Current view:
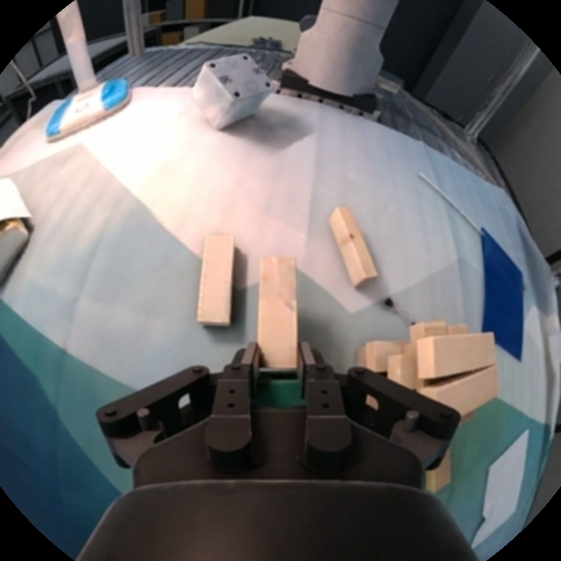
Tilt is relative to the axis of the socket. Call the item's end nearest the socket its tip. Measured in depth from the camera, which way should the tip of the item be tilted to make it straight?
Away from the camera
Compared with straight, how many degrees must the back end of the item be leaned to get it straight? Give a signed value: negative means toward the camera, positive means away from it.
-11°
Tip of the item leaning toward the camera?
Yes
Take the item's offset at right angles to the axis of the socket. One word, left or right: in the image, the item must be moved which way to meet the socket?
right
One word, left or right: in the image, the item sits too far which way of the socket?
left
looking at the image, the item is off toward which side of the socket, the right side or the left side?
the left side
